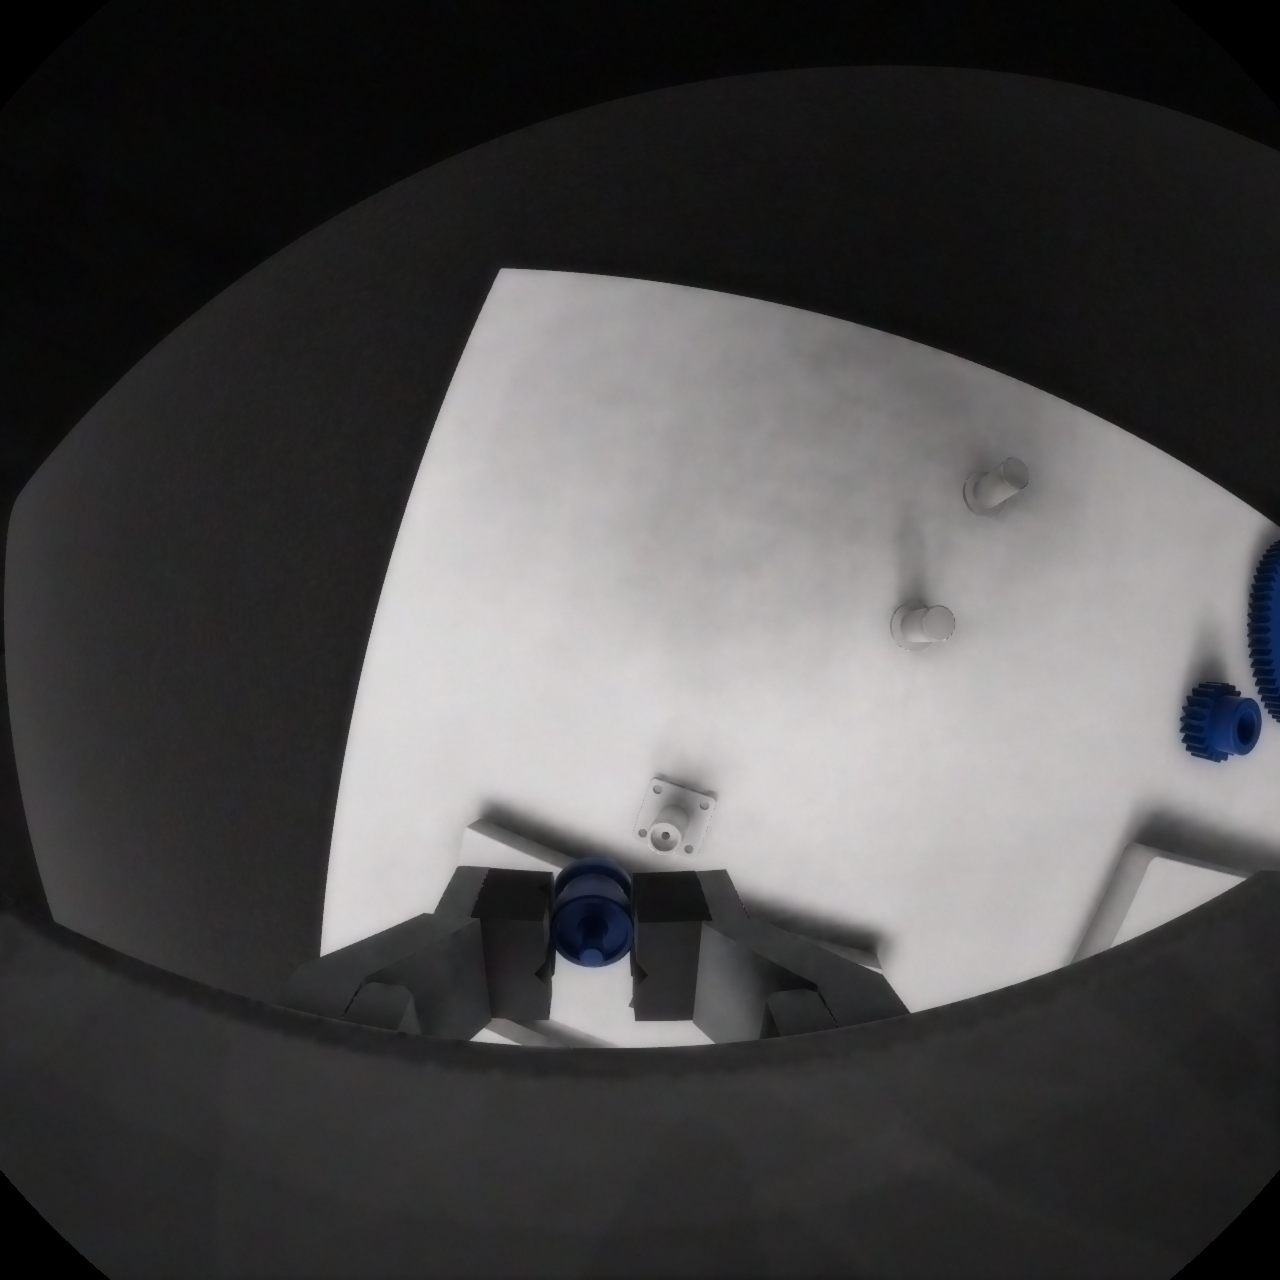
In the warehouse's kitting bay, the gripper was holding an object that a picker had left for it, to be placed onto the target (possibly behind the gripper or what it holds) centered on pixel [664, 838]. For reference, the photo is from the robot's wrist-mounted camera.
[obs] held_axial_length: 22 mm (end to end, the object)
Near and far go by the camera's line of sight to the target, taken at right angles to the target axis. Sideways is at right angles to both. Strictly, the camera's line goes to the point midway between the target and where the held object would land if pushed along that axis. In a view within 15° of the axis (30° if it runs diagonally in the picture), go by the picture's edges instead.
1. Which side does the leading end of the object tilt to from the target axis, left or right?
Left

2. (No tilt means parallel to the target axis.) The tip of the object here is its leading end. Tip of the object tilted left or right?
Left
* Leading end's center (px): x=593, y=893
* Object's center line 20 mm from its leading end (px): x=592, y=949
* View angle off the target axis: 21 deg
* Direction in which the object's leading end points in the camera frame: [-0.07, 0.01, 1.00]

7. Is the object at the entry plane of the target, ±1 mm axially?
No
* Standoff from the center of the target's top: 33 mm
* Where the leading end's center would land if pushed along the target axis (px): x=632, y=835
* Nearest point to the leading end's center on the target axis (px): x=634, y=898
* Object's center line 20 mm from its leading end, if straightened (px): x=556, y=946
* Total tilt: 15 deg
